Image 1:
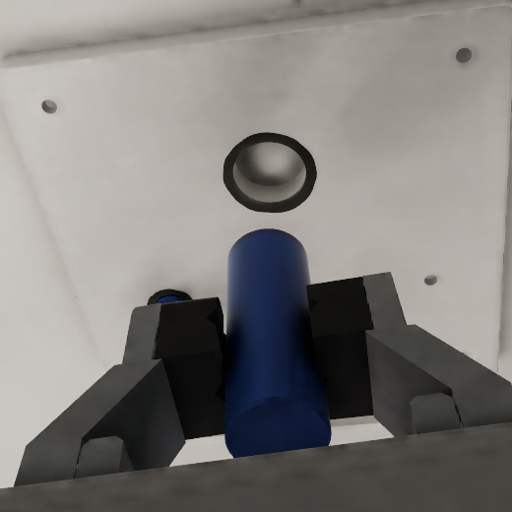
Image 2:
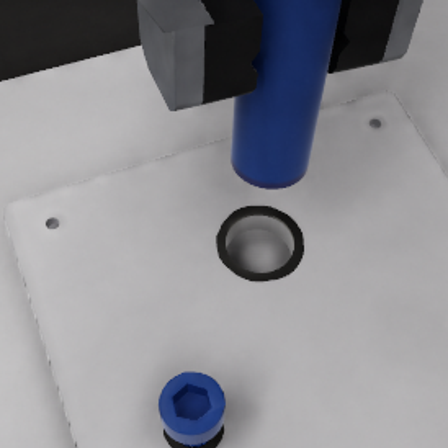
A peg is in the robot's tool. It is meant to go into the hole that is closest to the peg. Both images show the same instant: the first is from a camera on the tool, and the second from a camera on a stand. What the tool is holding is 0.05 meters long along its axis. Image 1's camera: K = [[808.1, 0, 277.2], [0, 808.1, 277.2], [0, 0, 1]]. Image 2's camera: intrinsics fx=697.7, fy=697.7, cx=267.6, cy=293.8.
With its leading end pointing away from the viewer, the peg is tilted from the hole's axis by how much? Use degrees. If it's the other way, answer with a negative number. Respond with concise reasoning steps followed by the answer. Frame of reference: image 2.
If it were straight, the peg would be seen about 37° from end-on
It's seen about 43° from end-on
Its rear end leans 43 - 37 = 6° away from the viewer, so its leading end points toward the viewer
=> -6
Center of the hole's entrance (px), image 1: (269, 174)
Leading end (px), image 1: (267, 261)
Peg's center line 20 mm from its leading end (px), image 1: (270, 321)
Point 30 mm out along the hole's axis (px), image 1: (267, 253)
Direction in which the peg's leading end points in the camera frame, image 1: [-0.04, -0.56, 0.83]
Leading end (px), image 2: (269, 161)
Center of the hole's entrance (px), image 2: (260, 242)
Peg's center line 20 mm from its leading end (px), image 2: (279, 85)
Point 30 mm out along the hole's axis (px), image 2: (268, 170)
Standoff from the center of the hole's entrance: 33.1 mm
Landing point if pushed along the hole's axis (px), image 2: (260, 241)
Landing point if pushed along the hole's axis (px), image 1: (269, 173)

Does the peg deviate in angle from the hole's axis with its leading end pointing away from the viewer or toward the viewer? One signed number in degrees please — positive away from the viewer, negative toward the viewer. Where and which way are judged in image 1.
+6

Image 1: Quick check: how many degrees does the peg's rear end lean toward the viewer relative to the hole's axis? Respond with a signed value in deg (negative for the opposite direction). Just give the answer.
+6
